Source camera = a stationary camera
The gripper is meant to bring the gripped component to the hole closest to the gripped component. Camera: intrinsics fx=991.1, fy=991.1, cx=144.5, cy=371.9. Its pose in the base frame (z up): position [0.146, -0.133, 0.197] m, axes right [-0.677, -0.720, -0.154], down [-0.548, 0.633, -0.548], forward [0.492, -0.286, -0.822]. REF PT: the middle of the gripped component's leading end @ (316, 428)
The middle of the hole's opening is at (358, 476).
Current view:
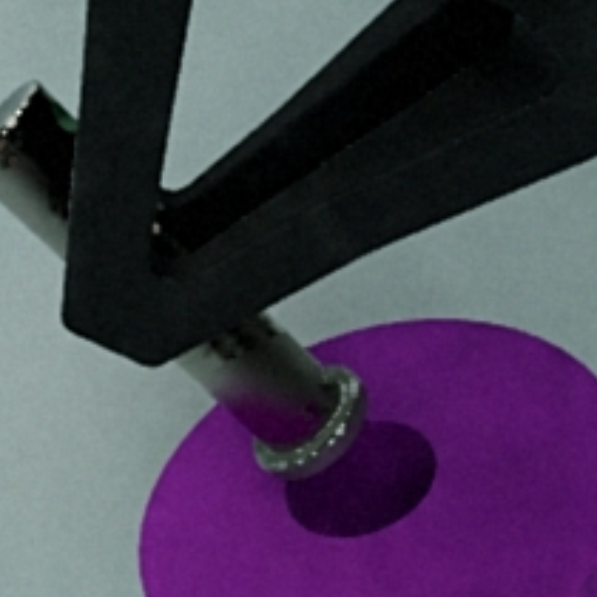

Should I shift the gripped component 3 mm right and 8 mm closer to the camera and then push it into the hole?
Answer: No. Tilt the gripped component's back end 17° right and 4° closer to the camera, pivoting on its leading end. Then make that move, and slide it straight in.
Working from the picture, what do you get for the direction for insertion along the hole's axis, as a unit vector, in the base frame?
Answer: [-0.43, 0.00, -0.90]
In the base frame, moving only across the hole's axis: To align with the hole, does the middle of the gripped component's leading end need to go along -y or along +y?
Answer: +y
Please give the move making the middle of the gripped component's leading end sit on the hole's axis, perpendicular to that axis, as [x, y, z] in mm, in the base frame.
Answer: [-7.4, 1.7, 3.5]
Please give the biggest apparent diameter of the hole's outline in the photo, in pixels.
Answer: 157
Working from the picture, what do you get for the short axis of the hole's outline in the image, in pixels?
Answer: 108
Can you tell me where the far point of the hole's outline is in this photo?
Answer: (336, 430)
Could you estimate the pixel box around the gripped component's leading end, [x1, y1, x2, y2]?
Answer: [265, 376, 370, 482]
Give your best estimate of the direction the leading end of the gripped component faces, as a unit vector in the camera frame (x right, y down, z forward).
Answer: [0.68, 0.60, 0.42]
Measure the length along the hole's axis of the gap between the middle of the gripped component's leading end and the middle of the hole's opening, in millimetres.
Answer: 5
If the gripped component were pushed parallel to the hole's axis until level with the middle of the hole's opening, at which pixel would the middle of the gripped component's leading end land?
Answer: (327, 450)
